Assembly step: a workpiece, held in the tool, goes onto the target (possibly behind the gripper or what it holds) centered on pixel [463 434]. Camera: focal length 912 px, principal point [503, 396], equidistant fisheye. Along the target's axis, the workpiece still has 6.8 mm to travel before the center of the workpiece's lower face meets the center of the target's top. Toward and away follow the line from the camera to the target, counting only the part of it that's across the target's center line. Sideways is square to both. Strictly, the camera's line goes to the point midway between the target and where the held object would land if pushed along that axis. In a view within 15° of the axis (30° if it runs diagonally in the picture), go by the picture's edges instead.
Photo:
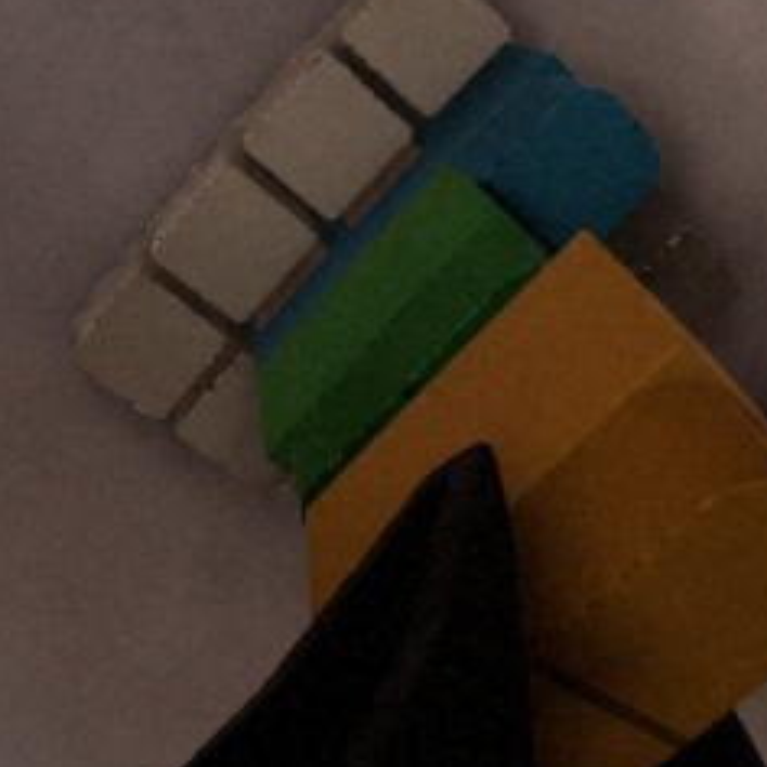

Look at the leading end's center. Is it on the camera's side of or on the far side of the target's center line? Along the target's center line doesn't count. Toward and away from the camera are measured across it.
camera's side
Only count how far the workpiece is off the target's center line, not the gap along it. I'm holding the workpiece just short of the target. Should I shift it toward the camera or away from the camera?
I should shift it away from the camera.
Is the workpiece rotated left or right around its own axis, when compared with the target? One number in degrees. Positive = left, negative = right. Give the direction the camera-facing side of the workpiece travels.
1
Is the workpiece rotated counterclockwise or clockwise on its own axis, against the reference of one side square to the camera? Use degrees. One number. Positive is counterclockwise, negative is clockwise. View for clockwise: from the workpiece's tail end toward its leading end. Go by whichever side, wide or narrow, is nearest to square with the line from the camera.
26
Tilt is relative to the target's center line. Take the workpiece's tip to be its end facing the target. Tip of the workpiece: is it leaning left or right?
Right.
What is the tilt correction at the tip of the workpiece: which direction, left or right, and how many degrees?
Left, 6°
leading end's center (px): [503, 429]
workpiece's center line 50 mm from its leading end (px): [595, 659]
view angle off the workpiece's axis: 33 degrees
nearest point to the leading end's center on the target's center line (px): [474, 455]
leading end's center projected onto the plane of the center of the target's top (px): [490, 410]
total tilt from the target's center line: 6 degrees
